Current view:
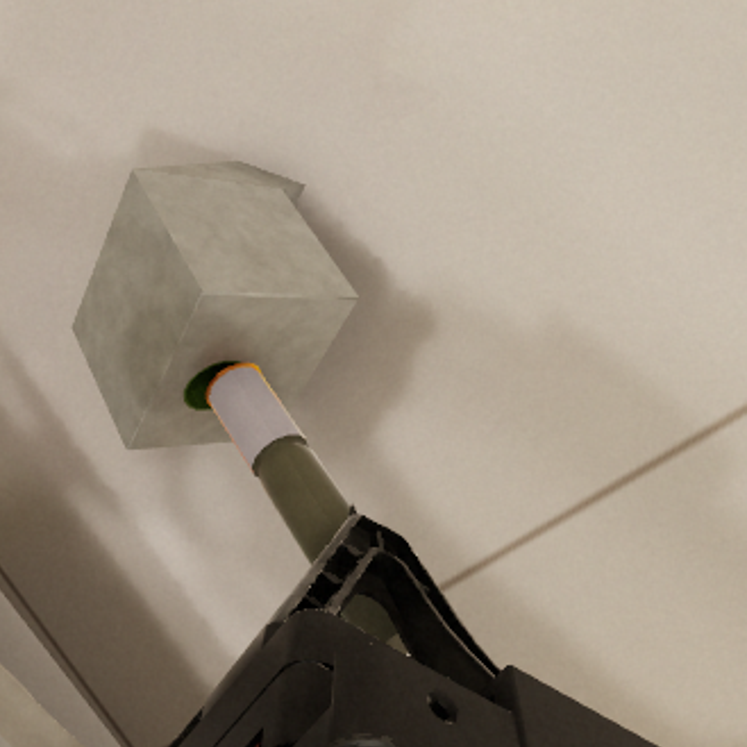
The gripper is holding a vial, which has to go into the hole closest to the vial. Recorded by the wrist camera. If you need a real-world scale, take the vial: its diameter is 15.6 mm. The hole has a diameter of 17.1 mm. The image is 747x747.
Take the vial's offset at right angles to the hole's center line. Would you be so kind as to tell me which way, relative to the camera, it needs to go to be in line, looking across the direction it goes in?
Away from the camera
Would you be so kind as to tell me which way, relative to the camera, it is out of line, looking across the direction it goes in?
Toward the camera
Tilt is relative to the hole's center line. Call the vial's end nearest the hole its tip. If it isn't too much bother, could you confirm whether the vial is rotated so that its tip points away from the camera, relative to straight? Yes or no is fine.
Yes
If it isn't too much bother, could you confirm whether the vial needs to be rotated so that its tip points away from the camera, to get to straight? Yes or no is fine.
No
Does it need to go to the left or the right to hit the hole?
left
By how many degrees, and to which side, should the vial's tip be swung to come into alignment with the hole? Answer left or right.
3 degrees, right
